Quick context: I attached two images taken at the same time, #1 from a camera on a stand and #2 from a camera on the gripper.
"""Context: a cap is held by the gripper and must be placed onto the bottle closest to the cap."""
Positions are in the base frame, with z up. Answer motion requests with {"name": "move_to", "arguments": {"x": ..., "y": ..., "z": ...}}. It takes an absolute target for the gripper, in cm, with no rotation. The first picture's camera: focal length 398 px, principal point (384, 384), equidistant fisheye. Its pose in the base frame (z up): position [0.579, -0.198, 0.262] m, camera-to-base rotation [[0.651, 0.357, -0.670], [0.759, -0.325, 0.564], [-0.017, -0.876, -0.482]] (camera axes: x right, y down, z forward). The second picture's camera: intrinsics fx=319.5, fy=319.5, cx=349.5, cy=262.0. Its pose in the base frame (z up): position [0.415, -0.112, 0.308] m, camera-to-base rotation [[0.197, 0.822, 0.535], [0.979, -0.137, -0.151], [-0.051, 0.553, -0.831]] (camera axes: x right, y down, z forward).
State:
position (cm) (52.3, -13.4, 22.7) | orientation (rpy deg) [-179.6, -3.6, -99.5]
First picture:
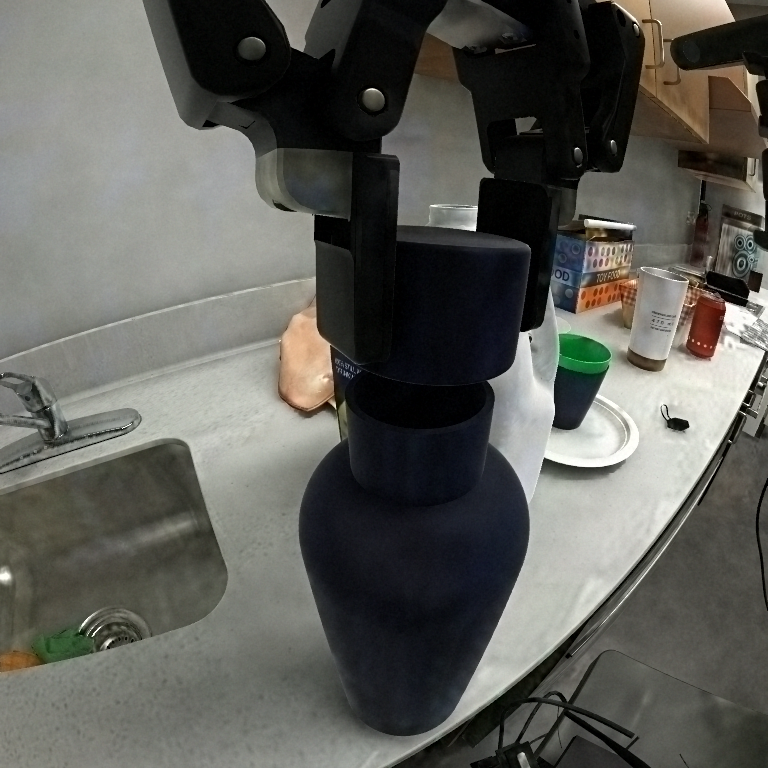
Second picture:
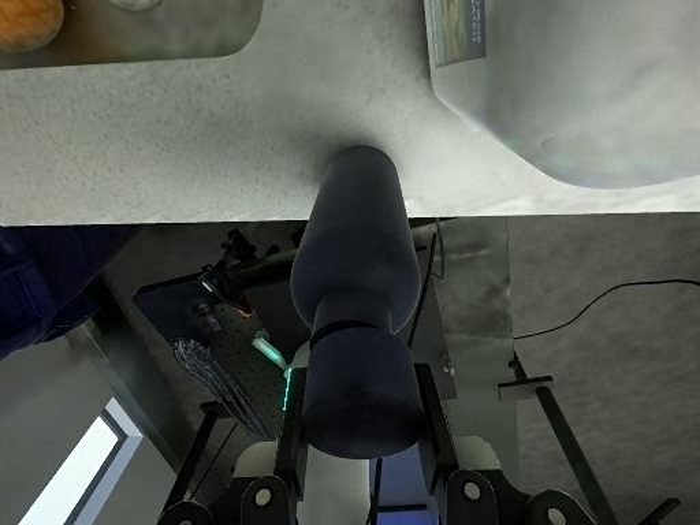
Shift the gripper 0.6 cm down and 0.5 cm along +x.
{"name": "move_to", "arguments": {"x": 52.8, "y": -13.4, "z": 22.1}}

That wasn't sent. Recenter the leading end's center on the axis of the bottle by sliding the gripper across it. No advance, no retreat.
{"name": "move_to", "arguments": {"x": 52.5, "y": -13.9, "z": 22.7}}
